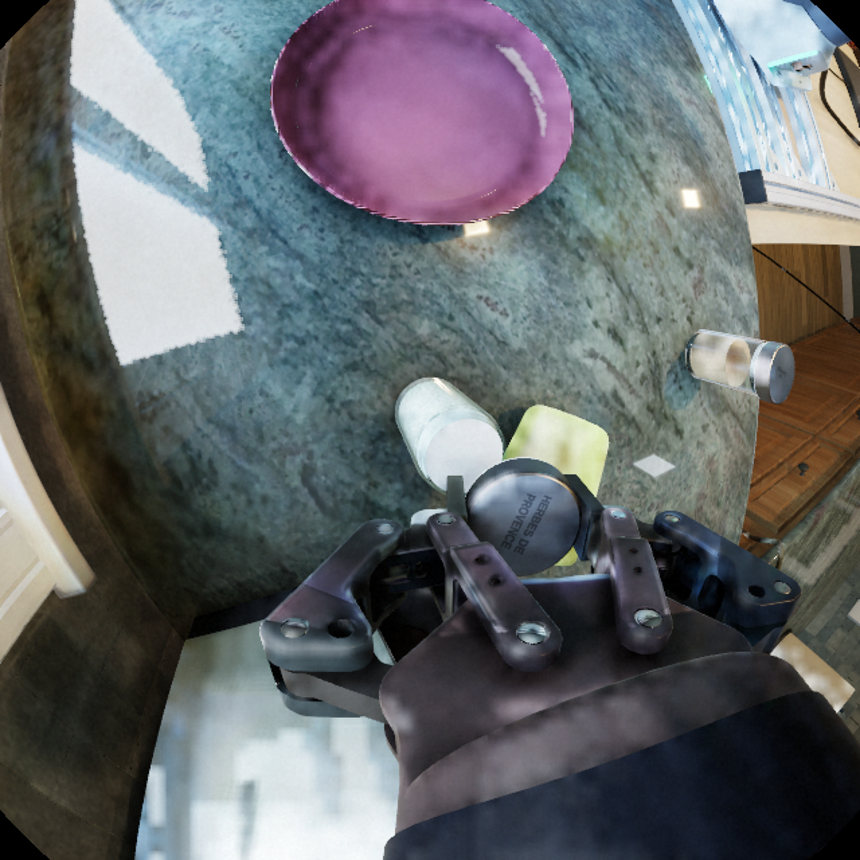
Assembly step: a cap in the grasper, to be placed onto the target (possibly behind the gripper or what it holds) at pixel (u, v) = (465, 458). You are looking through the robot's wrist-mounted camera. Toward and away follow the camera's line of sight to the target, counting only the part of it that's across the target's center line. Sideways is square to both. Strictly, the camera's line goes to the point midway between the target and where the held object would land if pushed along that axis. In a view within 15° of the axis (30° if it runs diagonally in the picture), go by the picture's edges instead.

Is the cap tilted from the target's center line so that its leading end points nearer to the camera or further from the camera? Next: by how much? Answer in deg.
further, 11°
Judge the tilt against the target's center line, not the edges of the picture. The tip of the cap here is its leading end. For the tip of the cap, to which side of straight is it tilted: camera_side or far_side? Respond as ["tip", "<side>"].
["tip", "far_side"]
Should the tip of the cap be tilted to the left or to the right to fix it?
The tip should be tilted to the left.
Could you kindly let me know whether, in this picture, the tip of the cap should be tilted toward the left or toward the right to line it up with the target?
The tip should be tilted toward the left.
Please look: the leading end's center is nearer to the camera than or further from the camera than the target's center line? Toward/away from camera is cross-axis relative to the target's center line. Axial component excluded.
further
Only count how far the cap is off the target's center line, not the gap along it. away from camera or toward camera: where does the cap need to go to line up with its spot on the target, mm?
toward camera, 15 mm
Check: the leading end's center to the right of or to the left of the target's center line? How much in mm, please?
right, 3 mm
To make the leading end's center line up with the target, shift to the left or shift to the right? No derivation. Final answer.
left
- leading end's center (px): (518, 510)
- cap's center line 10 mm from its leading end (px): (522, 522)
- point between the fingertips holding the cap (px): (511, 494)
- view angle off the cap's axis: 29°
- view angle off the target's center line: 28°
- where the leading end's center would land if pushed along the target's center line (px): (489, 476)
